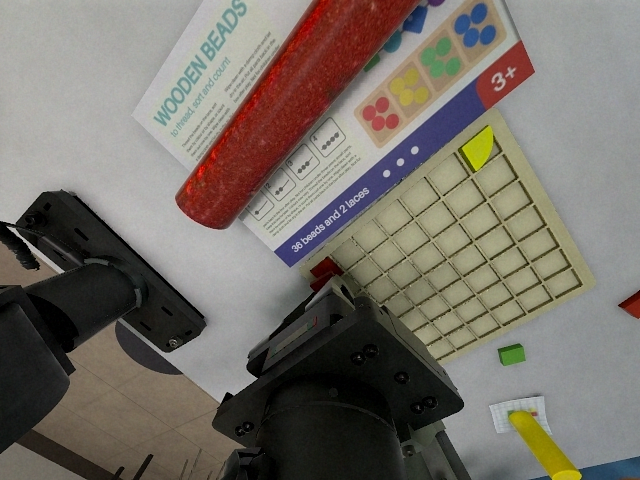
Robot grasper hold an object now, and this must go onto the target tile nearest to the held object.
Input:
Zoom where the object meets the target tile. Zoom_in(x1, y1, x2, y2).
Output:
zoom_in(270, 230, 370, 330)
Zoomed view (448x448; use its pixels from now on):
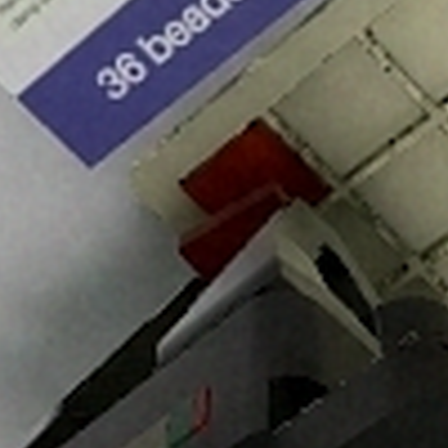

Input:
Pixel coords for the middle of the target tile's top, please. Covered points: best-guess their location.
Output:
(255, 191)

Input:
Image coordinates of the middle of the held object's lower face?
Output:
(259, 248)

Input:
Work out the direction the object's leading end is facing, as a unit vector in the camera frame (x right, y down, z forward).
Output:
[0.04, -0.36, 0.93]

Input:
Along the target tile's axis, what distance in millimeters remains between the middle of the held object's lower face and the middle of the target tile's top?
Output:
17.5 mm

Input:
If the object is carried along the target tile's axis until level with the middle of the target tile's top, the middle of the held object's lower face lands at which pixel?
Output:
(259, 206)

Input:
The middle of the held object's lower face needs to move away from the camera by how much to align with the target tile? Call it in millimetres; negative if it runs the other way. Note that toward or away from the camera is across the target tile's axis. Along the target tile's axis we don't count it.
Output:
-4.0

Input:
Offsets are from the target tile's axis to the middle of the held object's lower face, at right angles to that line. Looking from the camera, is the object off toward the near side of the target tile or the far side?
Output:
Far side

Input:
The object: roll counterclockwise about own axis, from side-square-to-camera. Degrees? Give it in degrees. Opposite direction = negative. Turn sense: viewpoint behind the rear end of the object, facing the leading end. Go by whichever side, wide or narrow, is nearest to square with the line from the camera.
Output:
35

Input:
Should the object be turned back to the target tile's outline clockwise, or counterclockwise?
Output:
counterclockwise

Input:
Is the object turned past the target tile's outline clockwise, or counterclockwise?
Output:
clockwise

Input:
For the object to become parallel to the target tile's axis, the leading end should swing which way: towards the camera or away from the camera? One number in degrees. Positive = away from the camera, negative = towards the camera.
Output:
2

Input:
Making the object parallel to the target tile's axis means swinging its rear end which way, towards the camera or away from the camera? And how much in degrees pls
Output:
Towards, 2°
